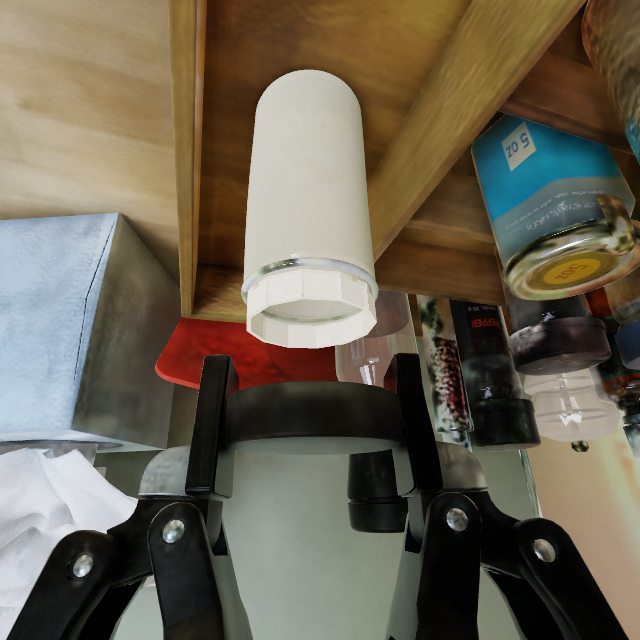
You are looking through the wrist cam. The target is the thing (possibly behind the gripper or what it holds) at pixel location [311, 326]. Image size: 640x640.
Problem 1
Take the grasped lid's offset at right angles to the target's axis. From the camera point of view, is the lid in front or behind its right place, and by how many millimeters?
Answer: In front, 6.4 mm
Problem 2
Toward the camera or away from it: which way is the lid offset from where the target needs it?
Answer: Toward
